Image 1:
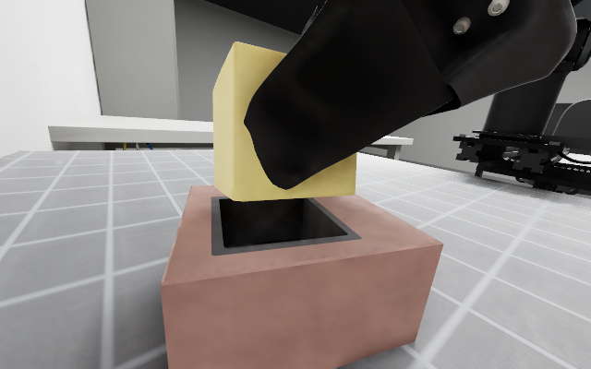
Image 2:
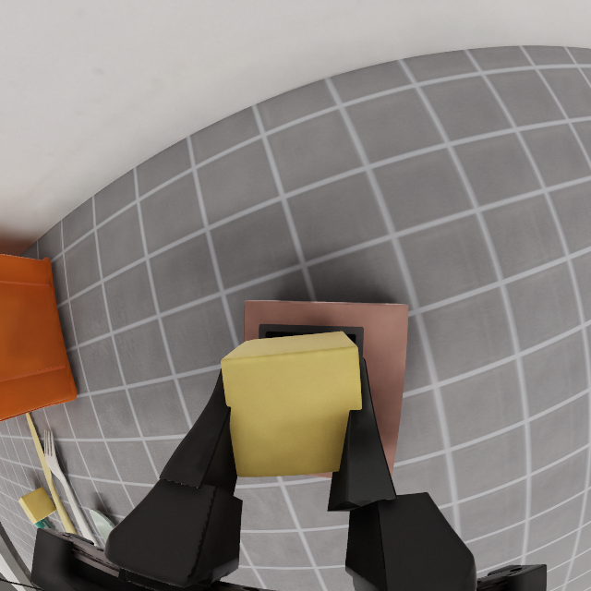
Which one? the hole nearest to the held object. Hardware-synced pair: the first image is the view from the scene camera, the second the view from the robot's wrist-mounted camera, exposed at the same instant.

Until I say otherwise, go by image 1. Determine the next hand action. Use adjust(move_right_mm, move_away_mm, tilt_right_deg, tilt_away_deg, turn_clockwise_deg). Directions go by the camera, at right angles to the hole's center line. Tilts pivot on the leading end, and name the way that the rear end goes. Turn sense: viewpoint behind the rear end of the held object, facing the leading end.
adjust(-0.1, 1.6, 3, -11, 6)
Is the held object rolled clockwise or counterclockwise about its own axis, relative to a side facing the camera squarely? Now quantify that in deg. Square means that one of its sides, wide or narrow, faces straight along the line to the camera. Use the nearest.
21 deg counterclockwise
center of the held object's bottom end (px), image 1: (277, 191)
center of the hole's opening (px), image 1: (275, 214)
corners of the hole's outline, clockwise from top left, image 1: (219, 198), (305, 195), (348, 235), (222, 248)
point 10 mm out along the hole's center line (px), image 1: (277, 186)
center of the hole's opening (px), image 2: (307, 378)
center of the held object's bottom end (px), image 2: (298, 382)
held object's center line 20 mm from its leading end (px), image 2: (295, 400)
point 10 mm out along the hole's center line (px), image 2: (302, 384)
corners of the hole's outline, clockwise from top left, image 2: (265, 330), (356, 334), (351, 424), (264, 414)
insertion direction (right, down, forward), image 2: [0.24, 0.01, 0.97]
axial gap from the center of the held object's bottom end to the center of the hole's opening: 8.9 mm
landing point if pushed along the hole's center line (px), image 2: (303, 376)
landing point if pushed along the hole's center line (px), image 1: (275, 216)
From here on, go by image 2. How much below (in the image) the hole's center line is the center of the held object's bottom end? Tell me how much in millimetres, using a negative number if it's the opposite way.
-0.4
